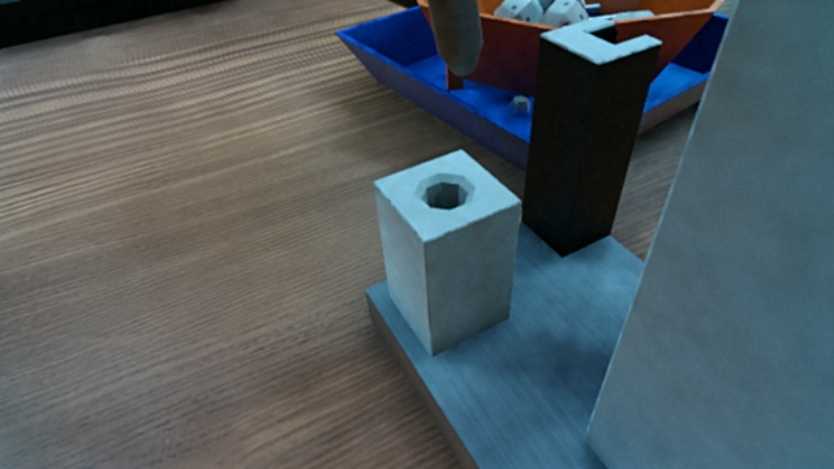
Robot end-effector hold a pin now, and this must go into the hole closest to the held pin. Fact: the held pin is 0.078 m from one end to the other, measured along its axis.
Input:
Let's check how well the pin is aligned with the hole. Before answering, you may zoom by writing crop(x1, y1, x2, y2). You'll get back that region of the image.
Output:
crop(320, 0, 610, 290)
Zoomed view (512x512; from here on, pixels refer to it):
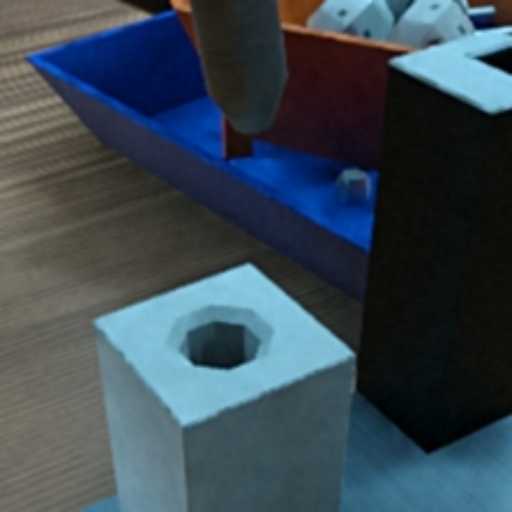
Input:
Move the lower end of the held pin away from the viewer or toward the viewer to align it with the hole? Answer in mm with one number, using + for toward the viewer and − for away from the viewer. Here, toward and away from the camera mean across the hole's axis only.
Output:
-1
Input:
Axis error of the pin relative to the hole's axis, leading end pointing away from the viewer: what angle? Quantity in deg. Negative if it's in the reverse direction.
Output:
12
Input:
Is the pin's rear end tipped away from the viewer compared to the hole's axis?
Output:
no
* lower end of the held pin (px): (253, 122)
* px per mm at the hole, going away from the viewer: 4.9
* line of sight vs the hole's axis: 52°
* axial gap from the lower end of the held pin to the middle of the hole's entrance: 28 mm
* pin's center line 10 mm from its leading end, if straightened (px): (253, 23)
